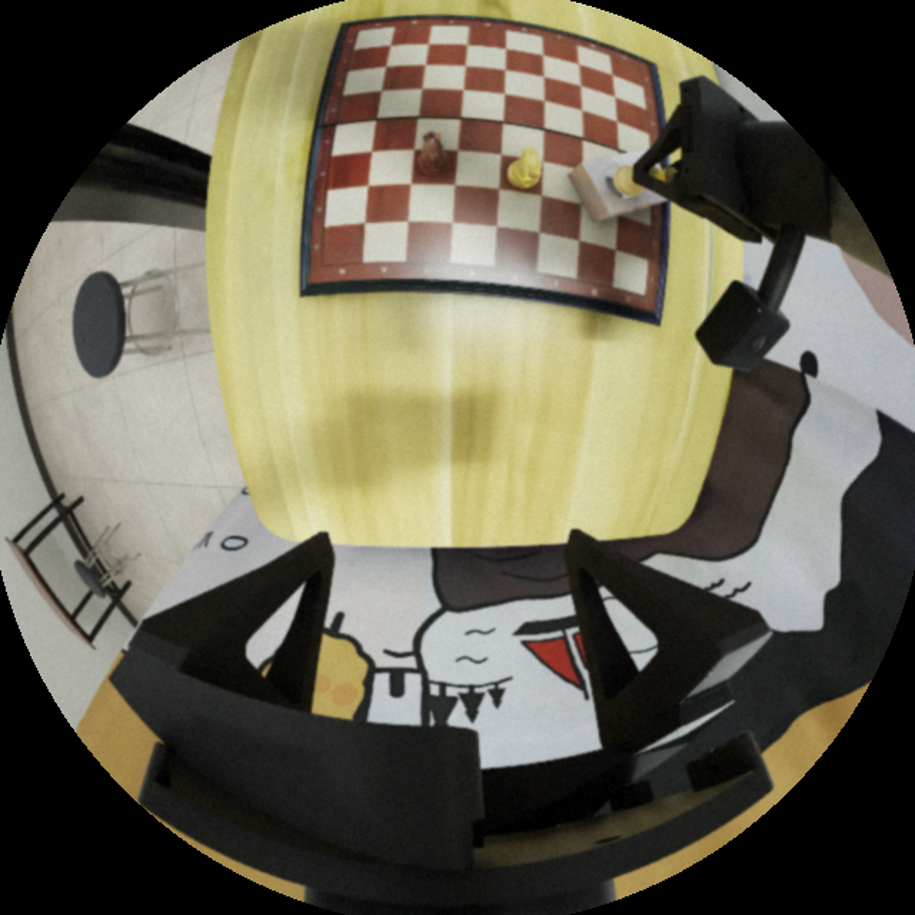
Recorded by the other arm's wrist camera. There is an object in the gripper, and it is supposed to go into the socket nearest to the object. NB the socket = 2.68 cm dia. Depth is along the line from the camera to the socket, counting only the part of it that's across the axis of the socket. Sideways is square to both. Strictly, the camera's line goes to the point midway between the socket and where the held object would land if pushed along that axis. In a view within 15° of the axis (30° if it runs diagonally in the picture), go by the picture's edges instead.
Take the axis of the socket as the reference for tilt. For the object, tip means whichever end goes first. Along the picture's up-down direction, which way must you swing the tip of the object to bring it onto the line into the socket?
Downward
